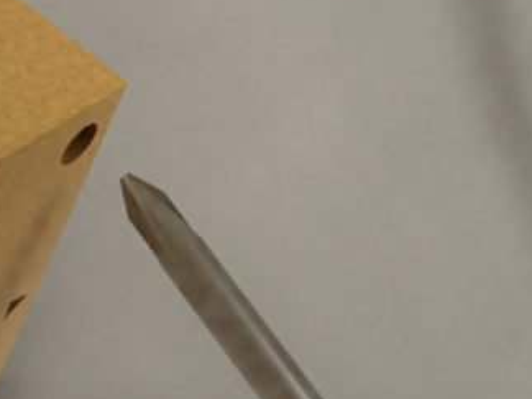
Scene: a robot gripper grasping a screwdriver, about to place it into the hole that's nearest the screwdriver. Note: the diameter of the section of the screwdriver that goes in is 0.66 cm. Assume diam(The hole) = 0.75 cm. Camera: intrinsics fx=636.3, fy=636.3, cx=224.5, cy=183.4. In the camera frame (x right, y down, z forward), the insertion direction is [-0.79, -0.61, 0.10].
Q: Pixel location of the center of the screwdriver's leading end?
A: (124, 176)

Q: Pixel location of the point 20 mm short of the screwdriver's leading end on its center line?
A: (213, 294)

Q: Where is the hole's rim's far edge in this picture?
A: (85, 149)

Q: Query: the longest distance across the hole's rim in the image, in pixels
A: 53

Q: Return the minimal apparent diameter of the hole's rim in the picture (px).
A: 16

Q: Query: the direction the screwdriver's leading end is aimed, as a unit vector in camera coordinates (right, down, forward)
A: [-0.61, -0.79, 0.11]

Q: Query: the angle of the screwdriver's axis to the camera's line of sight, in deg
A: 77.8

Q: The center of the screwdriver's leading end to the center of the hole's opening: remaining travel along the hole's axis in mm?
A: 8.4 mm

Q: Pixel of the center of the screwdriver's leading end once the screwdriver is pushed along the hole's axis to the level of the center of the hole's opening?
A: (78, 139)

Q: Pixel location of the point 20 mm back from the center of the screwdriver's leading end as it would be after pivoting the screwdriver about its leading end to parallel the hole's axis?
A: (239, 267)

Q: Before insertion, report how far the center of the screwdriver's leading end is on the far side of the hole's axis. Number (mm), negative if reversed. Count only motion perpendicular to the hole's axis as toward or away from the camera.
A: -1.9

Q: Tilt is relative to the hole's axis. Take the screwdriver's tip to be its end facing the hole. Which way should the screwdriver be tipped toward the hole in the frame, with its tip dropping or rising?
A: dropping

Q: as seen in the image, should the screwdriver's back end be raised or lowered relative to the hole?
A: it should be raised.
